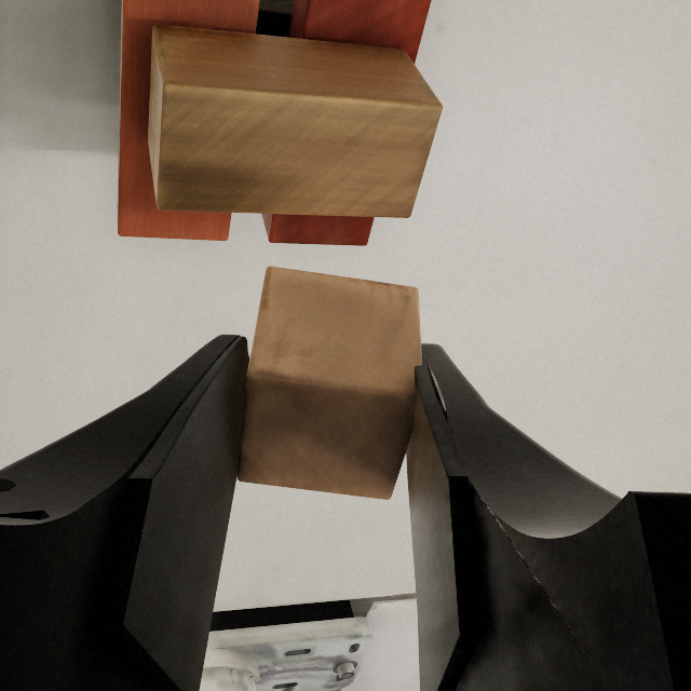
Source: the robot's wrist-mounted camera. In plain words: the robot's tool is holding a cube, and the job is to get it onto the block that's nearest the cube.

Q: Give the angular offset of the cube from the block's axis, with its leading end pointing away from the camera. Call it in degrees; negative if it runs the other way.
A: 5
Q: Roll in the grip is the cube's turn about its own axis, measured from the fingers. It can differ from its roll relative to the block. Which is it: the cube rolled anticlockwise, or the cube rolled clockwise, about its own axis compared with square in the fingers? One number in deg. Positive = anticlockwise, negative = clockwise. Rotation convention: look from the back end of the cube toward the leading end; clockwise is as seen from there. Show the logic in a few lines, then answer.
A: Across its leading end, its midline runs from (260, 320) to (404, 340)
Square in the fingers, that would run from (260, 328) to (405, 333)
So it's rolled about 8° clockwise
Answer: -8
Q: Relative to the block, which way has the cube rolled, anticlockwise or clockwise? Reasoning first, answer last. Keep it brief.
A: Across its leading end, its midline runs from (260, 320) to (404, 340)
Matched to the block, that would run from (260, 318) to (403, 343)
So it's rolled about 3° anticlockwise
Answer: Anticlockwise
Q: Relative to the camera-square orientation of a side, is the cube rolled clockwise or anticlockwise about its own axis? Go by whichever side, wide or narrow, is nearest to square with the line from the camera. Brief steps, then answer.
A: Across its leading end, its midline runs from (260, 320) to (404, 340)
Square to the camera, that would run from (260, 325) to (405, 336)
So it's rolled about 5° clockwise
Answer: Clockwise
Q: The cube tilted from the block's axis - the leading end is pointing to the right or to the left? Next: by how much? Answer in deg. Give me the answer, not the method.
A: 15° right
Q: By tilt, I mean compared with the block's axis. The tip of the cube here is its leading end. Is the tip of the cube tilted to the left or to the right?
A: The tip is tilted to the right.
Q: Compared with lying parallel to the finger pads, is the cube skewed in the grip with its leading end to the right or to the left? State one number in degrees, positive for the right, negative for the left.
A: 0
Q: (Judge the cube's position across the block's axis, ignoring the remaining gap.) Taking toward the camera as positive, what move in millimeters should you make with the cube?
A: 18.4 mm
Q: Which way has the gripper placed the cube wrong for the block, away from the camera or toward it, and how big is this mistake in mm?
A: Away from the camera, 18.4 mm.
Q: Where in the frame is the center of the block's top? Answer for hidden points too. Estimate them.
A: (300, 159)
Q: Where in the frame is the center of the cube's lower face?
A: (332, 330)
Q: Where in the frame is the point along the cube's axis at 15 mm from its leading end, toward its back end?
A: (328, 384)
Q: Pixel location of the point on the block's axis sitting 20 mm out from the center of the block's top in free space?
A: (319, 211)
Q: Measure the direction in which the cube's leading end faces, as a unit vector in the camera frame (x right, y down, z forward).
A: [0.04, -0.68, 0.73]
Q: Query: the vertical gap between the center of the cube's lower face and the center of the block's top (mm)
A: 34.1
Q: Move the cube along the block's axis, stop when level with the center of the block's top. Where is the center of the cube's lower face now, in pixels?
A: (300, 232)
